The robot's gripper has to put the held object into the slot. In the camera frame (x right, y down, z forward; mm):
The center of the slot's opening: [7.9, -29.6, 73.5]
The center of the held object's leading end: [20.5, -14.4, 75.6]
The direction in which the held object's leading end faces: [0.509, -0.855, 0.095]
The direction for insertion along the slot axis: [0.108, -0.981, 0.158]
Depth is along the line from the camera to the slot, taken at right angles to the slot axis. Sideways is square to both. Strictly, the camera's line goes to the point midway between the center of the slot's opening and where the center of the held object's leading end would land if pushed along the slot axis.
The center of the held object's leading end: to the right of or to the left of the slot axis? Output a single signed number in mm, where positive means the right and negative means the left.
13.3
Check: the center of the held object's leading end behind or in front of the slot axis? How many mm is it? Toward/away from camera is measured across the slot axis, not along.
Behind, 6.5 mm
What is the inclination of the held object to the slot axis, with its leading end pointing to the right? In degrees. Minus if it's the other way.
25
